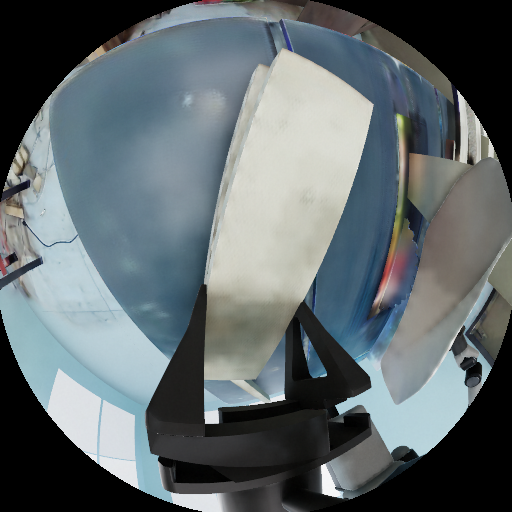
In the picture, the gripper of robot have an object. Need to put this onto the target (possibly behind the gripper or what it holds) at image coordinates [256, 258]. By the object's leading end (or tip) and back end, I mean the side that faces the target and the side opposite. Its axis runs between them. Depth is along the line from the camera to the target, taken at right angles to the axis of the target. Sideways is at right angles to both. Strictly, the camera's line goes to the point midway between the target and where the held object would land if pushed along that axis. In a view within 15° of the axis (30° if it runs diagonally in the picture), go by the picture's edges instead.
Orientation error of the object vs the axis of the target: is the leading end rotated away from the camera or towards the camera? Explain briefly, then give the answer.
Leading end at (260, 264)
10 mm back along its center line: (264, 272)
If it were straight, that would be at (264, 273)
The difference has a component of 0.7 px towards the camera
At about 1.35 px/mm, that's 0.7 / 1.35 = 0.5 mm
Its back end leans asin(0.5 / 10) = 3° that way, so its leading end points away from the camera
So: away
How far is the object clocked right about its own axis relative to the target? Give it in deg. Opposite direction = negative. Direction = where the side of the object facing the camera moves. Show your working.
Across its leading end, its midline runs from (210, 256) to (301, 271)
Matched to the target, that would run from (210, 258) to (301, 268)
So it's rolled about 3° right
So: 3
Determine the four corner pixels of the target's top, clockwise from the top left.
(258, 61), (346, 103), (255, 354), (199, 355)
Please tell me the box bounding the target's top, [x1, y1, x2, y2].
[199, 61, 346, 355]
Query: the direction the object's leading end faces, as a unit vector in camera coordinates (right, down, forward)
[-0.23, -0.44, 0.87]
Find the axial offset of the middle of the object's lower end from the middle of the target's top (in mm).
8.8
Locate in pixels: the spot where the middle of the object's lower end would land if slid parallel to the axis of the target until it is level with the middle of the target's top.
(256, 257)
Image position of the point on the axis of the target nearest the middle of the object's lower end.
(259, 265)
